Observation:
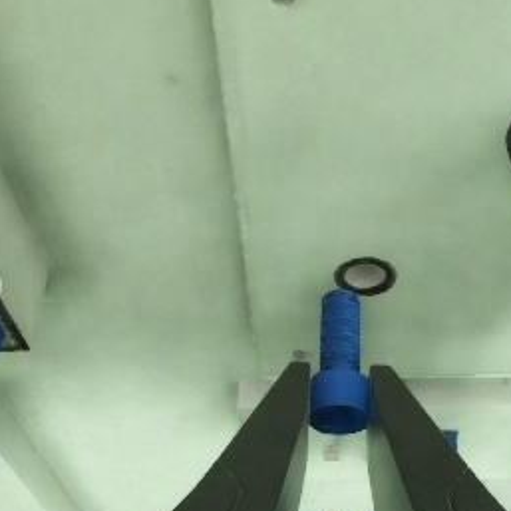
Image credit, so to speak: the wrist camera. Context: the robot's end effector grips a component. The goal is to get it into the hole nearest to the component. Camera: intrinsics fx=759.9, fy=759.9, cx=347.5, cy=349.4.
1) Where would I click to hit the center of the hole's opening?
(365, 277)
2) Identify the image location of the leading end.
(340, 300)
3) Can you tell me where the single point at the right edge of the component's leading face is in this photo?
(360, 300)
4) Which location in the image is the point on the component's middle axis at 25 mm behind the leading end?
(339, 407)
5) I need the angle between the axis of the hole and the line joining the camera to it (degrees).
51.7 deg
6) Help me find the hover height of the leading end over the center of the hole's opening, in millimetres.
2.7 mm
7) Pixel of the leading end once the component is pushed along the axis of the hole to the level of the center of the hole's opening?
(340, 290)
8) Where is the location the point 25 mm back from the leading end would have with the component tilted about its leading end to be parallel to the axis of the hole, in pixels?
(343, 407)
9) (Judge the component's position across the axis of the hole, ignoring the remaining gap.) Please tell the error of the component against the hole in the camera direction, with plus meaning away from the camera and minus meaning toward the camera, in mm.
+3.9 mm
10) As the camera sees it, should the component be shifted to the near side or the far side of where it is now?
the near side
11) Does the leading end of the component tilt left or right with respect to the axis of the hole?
Right
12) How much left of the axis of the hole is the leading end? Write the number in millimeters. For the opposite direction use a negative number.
5.2
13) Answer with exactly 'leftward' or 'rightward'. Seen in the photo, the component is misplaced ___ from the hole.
leftward
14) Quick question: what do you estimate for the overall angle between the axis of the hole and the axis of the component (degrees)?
2.0 deg
